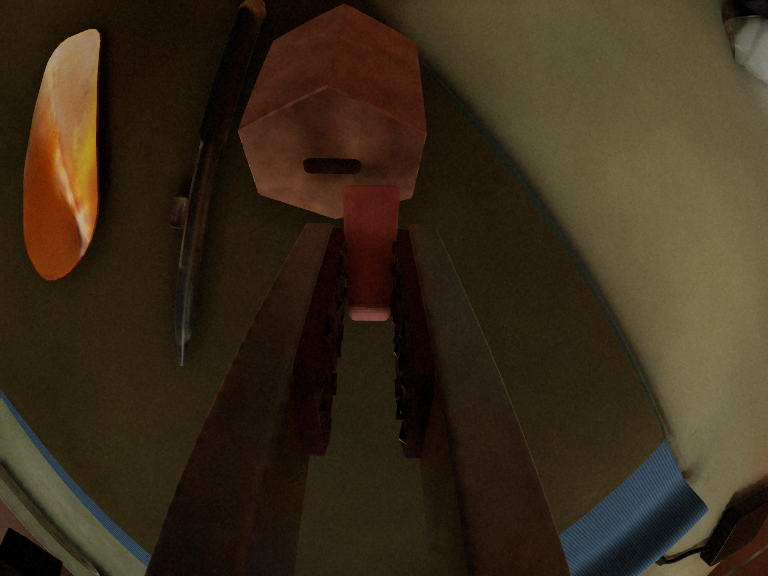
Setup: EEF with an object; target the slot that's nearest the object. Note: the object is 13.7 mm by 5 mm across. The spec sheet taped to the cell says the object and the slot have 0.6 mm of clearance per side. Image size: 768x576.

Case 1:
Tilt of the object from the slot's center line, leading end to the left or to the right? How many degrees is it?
0°
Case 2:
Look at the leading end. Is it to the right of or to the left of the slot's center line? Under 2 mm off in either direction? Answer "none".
right
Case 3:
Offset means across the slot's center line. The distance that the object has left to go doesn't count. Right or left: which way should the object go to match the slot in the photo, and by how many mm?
Left, 10.1 mm
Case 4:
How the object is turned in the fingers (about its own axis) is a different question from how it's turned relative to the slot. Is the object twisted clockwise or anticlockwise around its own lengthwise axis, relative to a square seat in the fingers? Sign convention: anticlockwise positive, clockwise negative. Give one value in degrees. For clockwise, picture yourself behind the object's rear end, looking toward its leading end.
0
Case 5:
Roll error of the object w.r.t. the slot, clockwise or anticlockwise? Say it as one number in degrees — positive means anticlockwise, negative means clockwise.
+2
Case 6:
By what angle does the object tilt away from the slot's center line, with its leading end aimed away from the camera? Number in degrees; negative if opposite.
+9
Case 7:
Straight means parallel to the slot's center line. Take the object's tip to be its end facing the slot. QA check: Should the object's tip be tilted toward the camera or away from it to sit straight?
The tip should be tilted 9° toward the camera.
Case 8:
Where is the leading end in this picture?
(371, 190)
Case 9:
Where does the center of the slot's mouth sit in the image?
(332, 166)
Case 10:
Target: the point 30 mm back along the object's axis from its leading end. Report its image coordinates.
(369, 298)
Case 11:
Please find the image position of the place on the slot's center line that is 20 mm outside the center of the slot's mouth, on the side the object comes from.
(325, 233)
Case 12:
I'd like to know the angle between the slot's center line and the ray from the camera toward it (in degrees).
49°
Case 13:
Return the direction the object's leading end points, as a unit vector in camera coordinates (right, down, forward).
[-0.01, -0.86, 0.51]
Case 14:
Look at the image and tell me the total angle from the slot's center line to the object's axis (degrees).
9°
